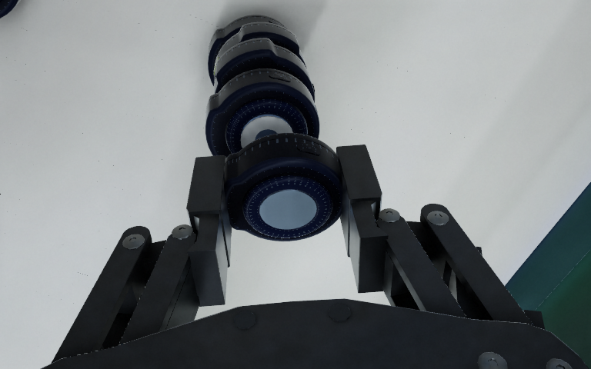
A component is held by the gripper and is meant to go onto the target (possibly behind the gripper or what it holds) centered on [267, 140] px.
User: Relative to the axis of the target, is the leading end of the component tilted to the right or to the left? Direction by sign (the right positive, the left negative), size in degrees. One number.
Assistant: 4

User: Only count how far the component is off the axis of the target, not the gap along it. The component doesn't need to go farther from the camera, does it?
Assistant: No, it doesn't.

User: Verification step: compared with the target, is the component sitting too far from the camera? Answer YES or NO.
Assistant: YES

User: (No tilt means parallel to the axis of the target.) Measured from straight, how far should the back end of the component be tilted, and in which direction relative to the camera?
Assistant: 9°, toward the camera

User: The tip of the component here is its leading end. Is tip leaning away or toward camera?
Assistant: toward
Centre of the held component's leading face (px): [281, 176]
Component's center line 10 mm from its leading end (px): [284, 204]
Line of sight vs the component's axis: 44°
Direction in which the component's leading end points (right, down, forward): [-0.07, -0.70, 0.71]
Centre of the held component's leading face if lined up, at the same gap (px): [270, 160]
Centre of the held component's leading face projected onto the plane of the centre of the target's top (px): [278, 155]
